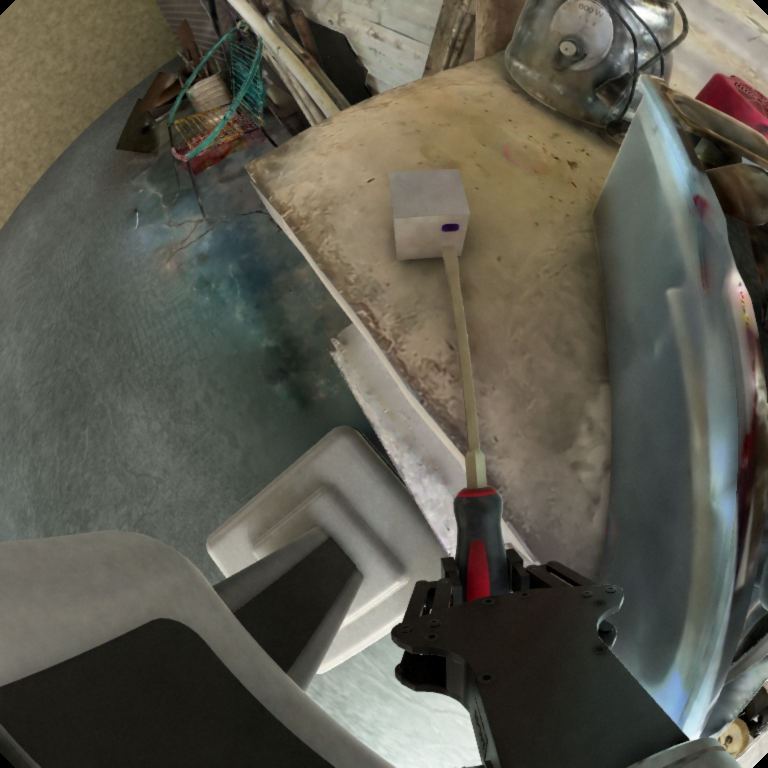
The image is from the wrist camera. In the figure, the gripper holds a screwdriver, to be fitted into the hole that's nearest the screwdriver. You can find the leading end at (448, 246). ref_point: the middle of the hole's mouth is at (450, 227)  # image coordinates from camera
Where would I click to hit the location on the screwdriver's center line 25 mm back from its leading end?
(454, 282)
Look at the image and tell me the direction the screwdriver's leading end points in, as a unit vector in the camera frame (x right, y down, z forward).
[-0.07, -0.98, 0.20]
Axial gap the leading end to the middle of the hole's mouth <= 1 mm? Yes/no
No
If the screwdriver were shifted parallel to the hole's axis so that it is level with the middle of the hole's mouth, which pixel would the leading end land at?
(445, 228)
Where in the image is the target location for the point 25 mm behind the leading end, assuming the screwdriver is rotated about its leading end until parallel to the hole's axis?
(454, 282)
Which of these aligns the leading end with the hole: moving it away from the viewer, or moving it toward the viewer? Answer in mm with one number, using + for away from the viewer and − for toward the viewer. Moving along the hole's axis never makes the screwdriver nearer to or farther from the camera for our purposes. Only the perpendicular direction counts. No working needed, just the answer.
-0.2
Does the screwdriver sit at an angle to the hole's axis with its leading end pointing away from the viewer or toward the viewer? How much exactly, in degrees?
0°
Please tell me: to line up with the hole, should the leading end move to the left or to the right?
Right
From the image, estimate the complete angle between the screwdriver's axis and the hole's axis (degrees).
1
